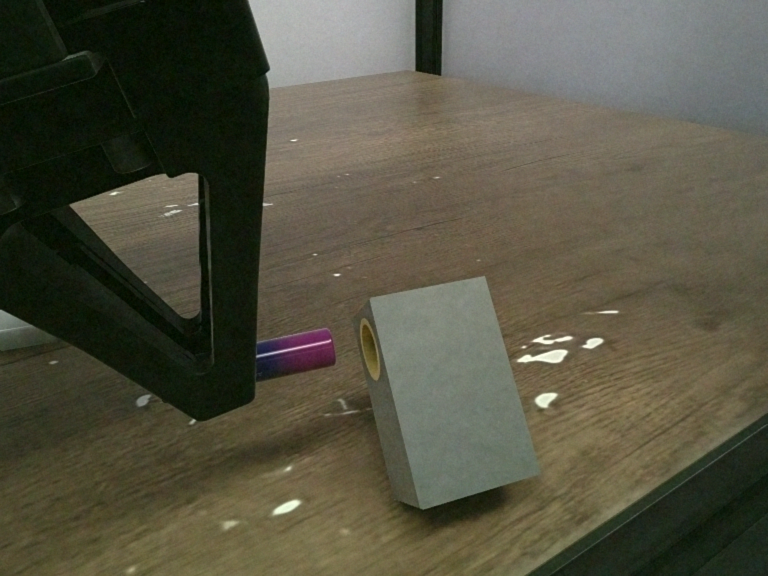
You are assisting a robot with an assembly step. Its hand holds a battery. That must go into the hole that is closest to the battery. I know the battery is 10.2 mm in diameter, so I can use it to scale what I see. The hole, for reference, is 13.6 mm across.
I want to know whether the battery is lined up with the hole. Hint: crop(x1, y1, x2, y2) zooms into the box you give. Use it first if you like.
crop(250, 250, 420, 420)
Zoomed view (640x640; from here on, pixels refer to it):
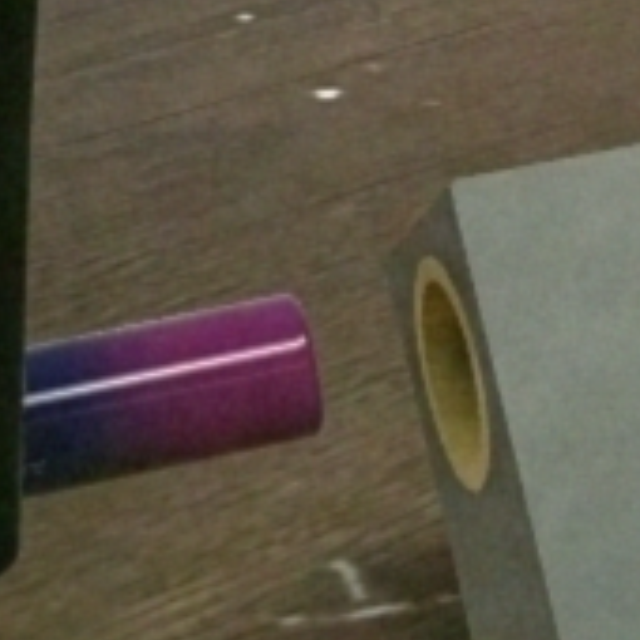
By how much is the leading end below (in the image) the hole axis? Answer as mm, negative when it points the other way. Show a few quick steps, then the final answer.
Leading end at (310,363), hole at (450,373)
Gap along the axis ≈ 9.7 mm
Pushed straight in, it lands at (442,335)
Its miss has a component of 38.8 px toward the top of the picture
Scale that way ≈ 14.11 px/mm
Offset = 38.8 / 14.11 = 2.7 mm
So: -2.7
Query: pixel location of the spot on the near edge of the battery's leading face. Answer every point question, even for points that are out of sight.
(321,360)
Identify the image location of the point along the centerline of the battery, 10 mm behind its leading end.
(169,393)
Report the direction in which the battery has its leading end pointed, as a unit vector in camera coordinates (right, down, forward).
[0.95, -0.18, 0.25]
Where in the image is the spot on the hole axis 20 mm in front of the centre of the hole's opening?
(173,433)
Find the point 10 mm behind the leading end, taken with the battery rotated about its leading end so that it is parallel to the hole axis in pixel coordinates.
(169,393)
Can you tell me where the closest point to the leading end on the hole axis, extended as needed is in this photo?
(318,402)
